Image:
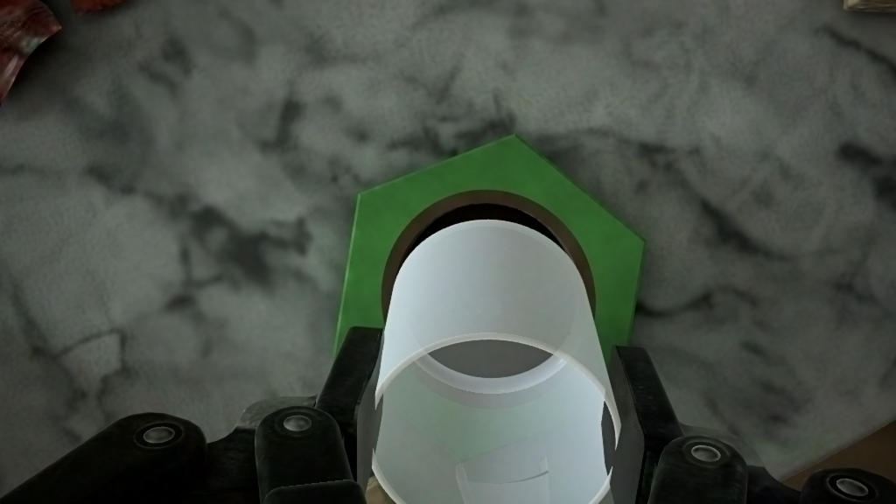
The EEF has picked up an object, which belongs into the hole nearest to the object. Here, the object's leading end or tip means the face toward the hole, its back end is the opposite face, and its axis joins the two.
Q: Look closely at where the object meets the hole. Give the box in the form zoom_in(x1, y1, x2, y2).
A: zoom_in(260, 64, 700, 504)
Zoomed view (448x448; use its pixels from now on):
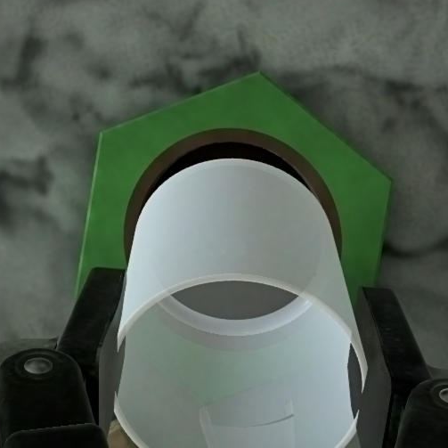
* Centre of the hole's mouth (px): (232, 240)
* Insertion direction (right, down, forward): [0.05, -0.04, 1.00]
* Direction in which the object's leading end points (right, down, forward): [0.04, -0.46, 0.89]
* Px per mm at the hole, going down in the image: 4.2
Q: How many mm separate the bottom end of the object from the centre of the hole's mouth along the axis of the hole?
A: Can't tell exactly when looking along the axis: probably 10 to 32 mm. A side view would help.
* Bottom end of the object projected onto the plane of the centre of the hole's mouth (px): (233, 240)
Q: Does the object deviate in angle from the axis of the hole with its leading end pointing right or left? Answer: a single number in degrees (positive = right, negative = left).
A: 0
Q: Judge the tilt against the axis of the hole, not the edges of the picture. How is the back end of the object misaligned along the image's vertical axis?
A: Tilted down
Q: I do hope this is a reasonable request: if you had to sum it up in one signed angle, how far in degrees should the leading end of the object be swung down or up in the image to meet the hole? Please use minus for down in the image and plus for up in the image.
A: -25°
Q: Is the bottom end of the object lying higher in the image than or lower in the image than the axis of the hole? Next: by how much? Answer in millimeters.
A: 0 mm
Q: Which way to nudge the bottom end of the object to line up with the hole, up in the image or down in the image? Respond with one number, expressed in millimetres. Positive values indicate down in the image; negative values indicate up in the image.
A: 0
